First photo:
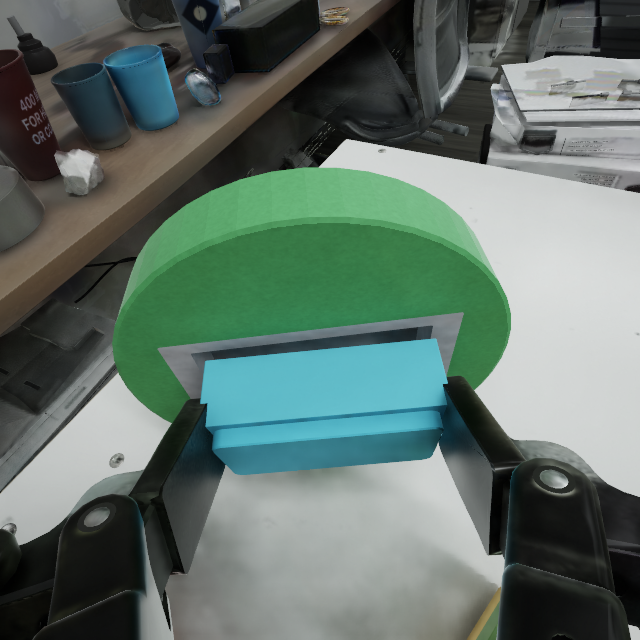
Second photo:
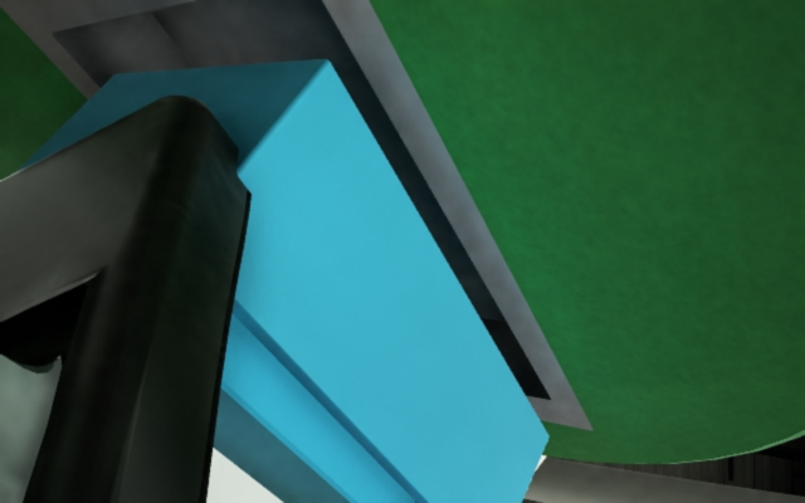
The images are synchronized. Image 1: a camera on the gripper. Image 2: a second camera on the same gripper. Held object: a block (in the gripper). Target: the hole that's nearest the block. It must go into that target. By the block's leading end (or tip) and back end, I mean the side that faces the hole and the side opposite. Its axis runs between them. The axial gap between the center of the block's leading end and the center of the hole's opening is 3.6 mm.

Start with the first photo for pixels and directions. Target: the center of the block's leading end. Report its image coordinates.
(323, 375)
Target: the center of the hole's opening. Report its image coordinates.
(317, 374)
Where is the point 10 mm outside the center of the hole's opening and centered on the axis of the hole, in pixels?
(319, 402)
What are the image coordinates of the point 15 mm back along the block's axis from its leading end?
(327, 423)
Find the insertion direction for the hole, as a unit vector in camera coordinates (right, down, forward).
[-0.08, -0.77, 0.64]
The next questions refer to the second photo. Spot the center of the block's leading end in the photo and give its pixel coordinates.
(360, 278)
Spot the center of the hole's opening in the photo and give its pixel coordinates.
(336, 242)
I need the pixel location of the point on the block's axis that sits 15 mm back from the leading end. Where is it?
(294, 382)
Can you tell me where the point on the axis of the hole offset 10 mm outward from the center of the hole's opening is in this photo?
(300, 308)
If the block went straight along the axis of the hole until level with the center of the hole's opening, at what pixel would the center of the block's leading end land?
(372, 255)
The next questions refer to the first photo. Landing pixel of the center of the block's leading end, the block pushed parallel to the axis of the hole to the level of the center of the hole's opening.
(322, 366)
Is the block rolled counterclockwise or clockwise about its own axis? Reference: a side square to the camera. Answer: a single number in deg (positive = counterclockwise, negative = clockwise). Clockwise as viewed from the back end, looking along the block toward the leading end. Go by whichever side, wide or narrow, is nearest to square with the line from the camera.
3
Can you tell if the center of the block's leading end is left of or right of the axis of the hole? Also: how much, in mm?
2.0 mm right
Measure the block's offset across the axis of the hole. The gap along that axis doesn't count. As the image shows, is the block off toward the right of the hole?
Yes
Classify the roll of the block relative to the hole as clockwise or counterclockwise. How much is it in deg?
0 degrees
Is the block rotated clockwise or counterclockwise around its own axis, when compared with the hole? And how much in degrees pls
0 degrees
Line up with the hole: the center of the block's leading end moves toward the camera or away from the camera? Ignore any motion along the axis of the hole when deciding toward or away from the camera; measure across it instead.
Away
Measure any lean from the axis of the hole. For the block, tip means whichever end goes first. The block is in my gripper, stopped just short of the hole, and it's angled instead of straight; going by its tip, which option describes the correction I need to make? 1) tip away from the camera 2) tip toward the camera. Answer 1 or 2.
1
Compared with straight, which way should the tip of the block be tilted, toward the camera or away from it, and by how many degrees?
Away from the camera, 5°
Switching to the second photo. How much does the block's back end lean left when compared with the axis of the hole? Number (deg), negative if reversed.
4
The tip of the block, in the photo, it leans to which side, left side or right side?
right
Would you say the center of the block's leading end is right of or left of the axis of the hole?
Right
